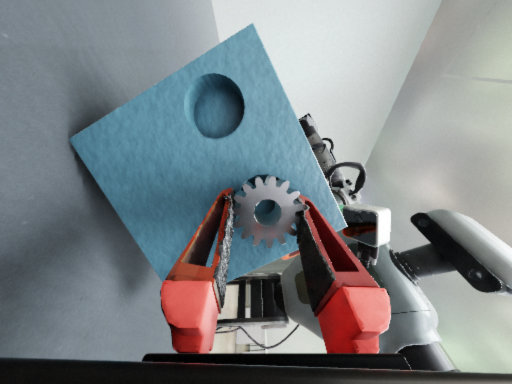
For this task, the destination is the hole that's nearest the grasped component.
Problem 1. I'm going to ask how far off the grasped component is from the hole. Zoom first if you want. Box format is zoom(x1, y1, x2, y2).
zoom(210, 160, 310, 260)
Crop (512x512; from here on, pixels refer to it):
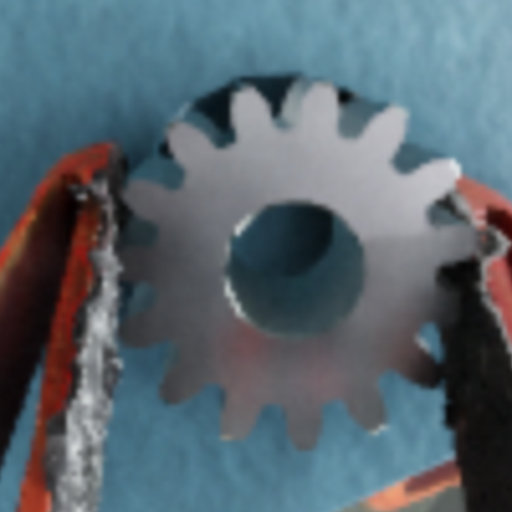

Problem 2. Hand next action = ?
It's lined up and straight, so slide it straight in.

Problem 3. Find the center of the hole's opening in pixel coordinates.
[279, 219]

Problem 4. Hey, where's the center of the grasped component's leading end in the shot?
[280, 226]

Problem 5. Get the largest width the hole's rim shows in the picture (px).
289 px

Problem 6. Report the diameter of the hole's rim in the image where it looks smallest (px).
282 px

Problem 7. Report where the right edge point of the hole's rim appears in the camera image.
[425, 220]

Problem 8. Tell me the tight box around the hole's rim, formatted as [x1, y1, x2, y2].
[135, 73, 424, 355]

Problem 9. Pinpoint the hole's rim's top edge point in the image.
[280, 72]

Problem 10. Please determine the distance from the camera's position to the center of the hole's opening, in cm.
11.3 cm

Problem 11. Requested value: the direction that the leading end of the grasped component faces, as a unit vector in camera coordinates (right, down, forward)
[-0.01, -0.11, 0.99]

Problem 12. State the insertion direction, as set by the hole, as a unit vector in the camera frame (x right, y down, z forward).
[0.03, -0.14, 0.99]

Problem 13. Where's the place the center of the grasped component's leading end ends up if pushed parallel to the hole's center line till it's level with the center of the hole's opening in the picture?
[279, 220]

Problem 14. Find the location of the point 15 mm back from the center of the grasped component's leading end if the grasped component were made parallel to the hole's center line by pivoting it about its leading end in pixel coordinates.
[284, 252]

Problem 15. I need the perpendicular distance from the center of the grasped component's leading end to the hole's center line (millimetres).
0 mm
